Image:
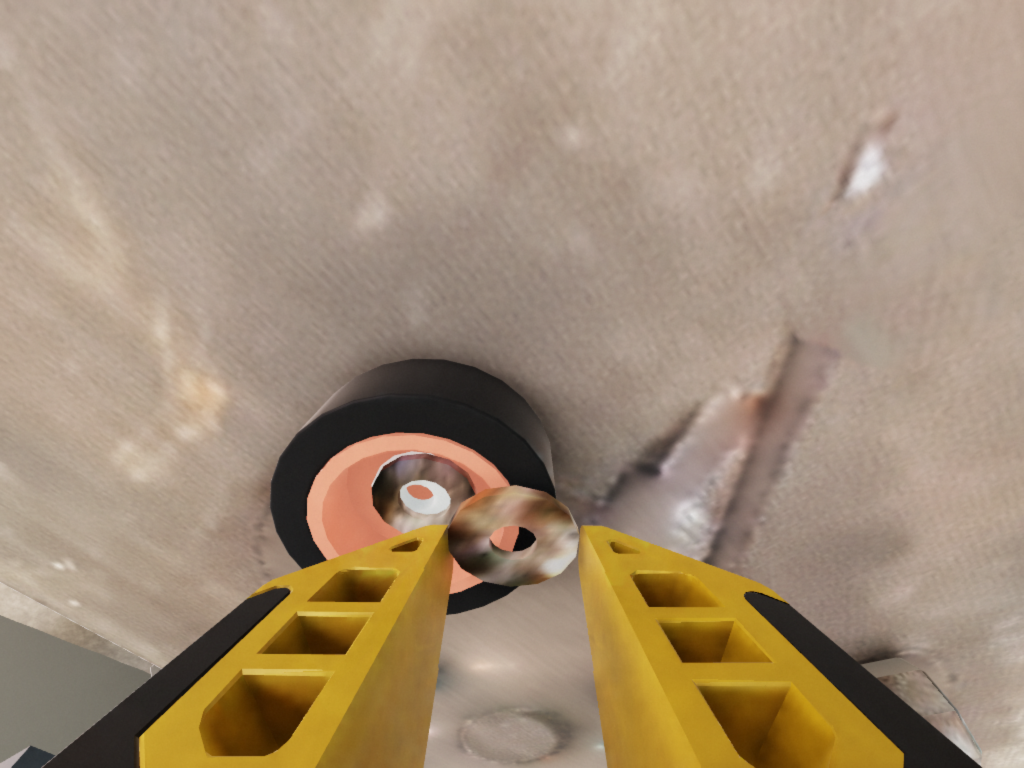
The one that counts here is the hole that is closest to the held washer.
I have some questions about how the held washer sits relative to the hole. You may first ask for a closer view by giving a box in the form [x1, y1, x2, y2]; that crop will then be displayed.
[150, 138, 780, 768]
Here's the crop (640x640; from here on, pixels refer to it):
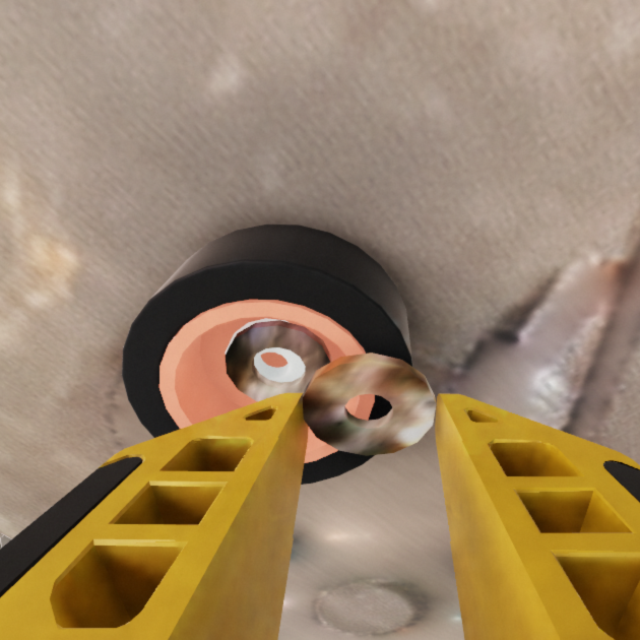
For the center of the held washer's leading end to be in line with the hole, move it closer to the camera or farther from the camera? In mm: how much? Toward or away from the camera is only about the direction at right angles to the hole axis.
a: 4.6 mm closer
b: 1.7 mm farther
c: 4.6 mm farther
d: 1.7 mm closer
c
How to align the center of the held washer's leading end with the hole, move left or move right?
Left
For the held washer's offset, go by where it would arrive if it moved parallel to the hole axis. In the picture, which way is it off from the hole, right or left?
right
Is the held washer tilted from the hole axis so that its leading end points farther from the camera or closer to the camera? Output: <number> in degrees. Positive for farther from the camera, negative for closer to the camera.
0
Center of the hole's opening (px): (267, 394)
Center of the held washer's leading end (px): (368, 403)
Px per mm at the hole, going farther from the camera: 3.1
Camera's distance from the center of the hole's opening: 10.2 cm
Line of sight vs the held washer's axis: 48°
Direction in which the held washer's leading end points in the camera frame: [0.01, -0.44, 0.90]
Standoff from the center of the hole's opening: 2.3 mm
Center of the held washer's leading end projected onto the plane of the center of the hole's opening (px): (369, 395)
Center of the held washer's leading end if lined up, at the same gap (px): (264, 402)
